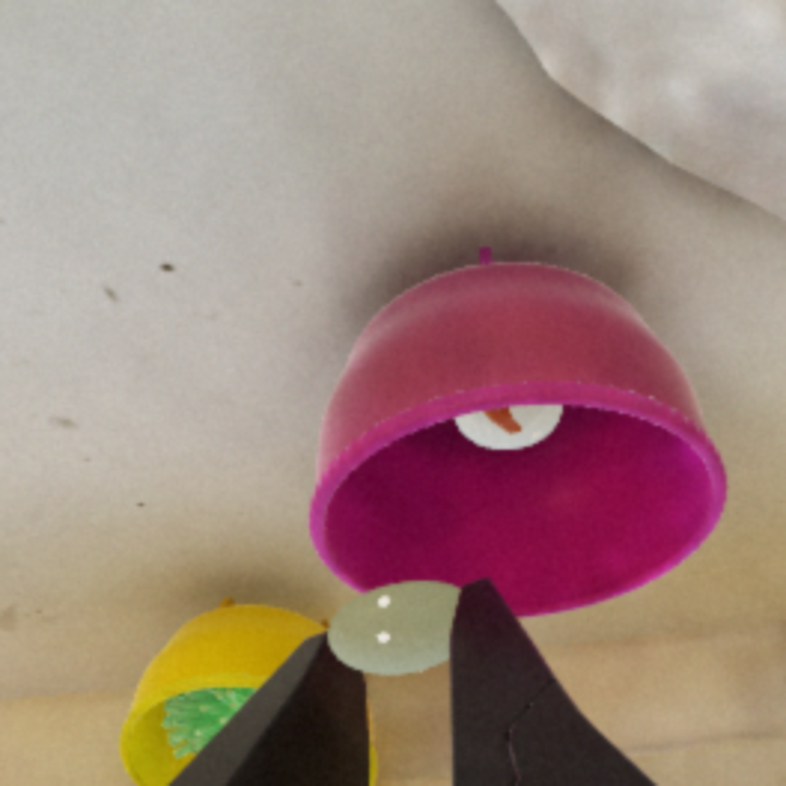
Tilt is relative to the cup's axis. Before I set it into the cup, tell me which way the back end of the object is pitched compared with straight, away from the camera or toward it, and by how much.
Away from the camera by 2°
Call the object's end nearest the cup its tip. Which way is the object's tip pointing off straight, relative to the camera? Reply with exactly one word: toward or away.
toward
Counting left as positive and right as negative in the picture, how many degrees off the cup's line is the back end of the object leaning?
-8°
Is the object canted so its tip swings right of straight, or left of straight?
Left
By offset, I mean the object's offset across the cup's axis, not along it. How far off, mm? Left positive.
17.4 mm
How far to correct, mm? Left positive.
-17.4 mm
